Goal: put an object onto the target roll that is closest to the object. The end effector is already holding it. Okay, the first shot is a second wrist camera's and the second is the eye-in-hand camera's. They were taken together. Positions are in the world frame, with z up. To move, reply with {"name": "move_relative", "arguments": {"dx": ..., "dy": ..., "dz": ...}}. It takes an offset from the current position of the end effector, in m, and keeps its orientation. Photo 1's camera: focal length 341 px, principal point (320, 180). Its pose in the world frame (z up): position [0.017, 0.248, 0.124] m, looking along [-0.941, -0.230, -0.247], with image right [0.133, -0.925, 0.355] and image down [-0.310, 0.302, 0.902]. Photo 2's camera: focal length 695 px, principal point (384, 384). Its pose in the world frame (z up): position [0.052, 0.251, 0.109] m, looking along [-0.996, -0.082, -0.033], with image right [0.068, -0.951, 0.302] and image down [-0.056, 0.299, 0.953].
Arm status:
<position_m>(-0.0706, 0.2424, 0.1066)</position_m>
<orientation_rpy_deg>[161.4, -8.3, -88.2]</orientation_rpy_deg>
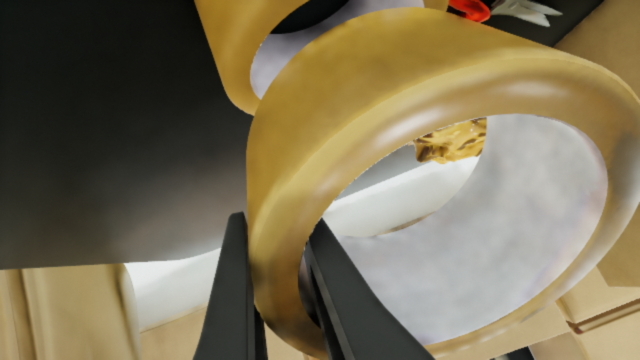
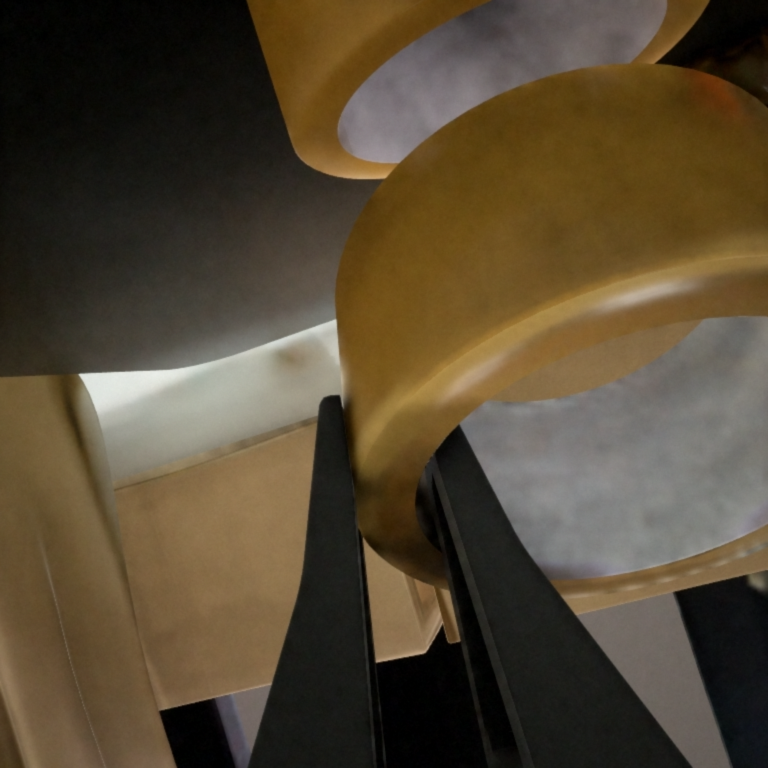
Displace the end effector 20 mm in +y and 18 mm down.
{"name": "move_relative", "arguments": {"dx": 0.0000, "dy": 0.0200, "dz": -0.0180}}
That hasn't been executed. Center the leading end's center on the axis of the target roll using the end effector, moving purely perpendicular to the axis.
{"name": "move_relative", "arguments": {"dx": -0.0087, "dy": -0.0033, "dz": 0.0000}}
